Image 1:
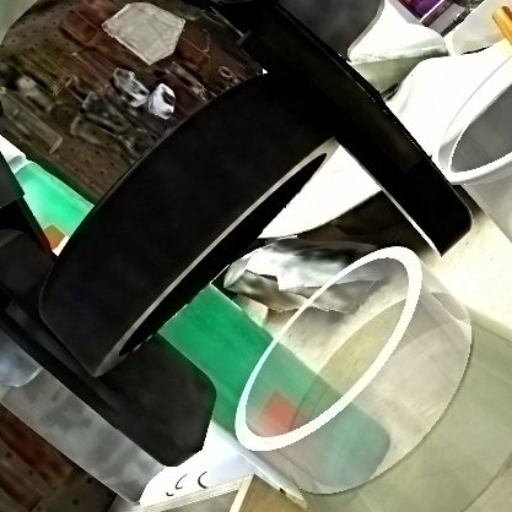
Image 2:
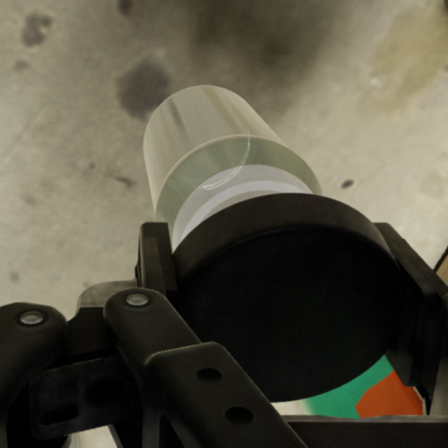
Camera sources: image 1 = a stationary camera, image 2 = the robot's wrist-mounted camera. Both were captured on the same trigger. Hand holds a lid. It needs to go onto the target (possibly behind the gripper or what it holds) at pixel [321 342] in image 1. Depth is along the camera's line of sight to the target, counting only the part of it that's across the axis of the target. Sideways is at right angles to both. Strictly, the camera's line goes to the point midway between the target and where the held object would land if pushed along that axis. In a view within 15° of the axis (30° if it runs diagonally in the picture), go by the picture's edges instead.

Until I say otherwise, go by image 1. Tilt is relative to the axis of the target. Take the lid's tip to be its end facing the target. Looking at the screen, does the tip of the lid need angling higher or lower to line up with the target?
Higher
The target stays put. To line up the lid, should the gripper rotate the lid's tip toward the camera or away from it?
Rotate the tip 12° away from the camera.
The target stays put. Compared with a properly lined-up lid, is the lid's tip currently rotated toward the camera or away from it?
The tip is rotated 12° toward the camera.
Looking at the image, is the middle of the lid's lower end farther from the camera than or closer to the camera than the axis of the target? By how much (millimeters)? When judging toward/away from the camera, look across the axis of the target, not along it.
closer, 2.9 mm
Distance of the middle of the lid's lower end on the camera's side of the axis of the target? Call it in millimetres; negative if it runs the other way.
2.9
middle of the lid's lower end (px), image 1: (224, 256)
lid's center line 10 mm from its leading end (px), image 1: (176, 207)
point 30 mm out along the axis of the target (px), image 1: (175, 215)
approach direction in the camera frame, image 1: [0.75, 0.65, 0.13]
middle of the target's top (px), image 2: (258, 257)
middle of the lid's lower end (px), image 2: (274, 287)
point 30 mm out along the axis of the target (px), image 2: (289, 319)
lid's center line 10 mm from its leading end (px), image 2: (284, 319)
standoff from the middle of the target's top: 20.9 mm
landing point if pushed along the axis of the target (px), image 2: (254, 247)
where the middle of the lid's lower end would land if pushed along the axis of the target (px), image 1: (327, 347)
